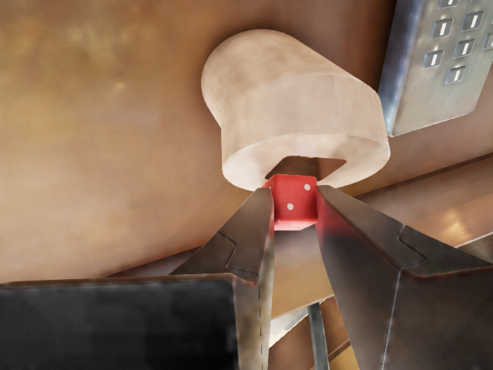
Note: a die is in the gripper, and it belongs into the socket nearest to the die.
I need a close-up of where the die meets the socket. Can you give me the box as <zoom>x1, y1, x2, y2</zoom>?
<zoom>180, 110, 370, 300</zoom>
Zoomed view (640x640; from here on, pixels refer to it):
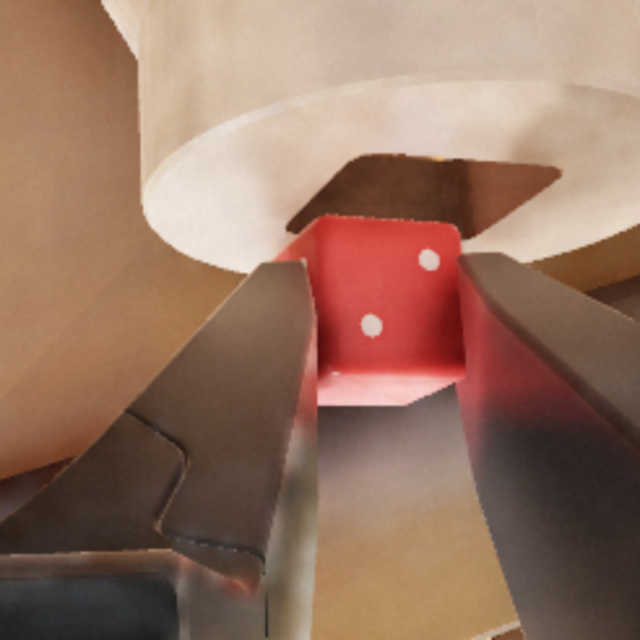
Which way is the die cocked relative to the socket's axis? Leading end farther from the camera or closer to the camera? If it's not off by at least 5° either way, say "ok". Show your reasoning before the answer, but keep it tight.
If it were straight, the die would be seen about 71° from end-on
It's seen about 72° from end-on
Its tail end leans 72 - 71 = 1° farther from the camera, so its leading end points closer to the camera
Answer: ok
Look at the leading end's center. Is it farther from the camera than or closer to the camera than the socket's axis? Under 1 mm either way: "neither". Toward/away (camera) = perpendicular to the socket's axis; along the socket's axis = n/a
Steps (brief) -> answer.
Leading end at [359, 239], socket at [418, 202]
Gap along the axis ≈ 0.7 mm
Pushed straight in, it lands at [358, 232]
Its miss has a component of 23.7 px farther from the camera
Scale that way ≈ 3.78 px/mm
Offset = 23.7 / 3.78 = 6.3 mm
Answer: Farther
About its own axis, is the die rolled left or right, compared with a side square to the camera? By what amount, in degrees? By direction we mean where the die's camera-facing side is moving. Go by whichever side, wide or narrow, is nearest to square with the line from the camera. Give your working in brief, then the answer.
Across its leading end, its midline runs from [287, 235] to [428, 243]
Square to the camera, that would run from [282, 246] to [437, 232]
So it's rolled about 26° right
Answer: Right, 26°
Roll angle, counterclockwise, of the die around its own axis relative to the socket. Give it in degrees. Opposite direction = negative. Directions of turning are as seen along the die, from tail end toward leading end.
-2
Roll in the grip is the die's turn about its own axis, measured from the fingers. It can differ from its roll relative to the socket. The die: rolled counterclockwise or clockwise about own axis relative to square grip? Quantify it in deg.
Clockwise, 20°
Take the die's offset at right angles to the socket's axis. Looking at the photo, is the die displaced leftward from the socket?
Yes
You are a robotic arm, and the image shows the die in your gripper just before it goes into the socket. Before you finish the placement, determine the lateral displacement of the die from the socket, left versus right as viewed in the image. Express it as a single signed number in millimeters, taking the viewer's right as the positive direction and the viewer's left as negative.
-5.4 mm
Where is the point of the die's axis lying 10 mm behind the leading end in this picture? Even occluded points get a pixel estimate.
[368, 346]
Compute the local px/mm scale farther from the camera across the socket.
4.0
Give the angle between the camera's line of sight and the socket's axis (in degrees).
70°
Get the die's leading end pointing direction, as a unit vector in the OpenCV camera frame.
[-0.05, -0.95, 0.31]
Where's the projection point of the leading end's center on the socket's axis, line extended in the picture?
[418, 210]
